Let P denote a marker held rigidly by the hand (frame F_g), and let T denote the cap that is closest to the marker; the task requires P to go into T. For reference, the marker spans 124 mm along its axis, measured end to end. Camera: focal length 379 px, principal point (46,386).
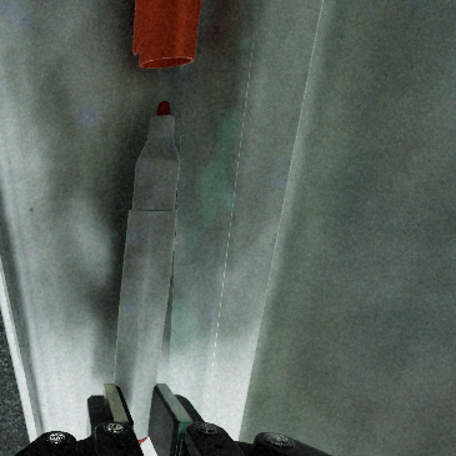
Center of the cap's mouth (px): (166,62)
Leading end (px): (164,101)
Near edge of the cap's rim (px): (166,58)
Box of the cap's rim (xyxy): [142, 57, 191, 67]
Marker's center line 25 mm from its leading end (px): (154,193)
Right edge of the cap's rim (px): (191,60)
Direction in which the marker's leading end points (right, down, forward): [-0.01, -0.90, -0.44]
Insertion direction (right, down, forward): [-0.04, -0.85, -0.52]
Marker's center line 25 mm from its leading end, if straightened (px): (155,193)
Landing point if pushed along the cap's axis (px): (168,61)

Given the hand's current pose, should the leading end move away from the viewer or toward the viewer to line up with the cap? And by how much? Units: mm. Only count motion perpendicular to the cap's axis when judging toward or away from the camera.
2 mm away

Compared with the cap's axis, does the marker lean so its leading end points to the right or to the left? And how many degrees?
1° right

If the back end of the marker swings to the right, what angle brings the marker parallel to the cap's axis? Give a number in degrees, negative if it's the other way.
1

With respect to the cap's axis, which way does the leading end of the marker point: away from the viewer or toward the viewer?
Away

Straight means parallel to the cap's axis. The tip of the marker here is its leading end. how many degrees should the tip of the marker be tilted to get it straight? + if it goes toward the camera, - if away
+6°
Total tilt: 6°
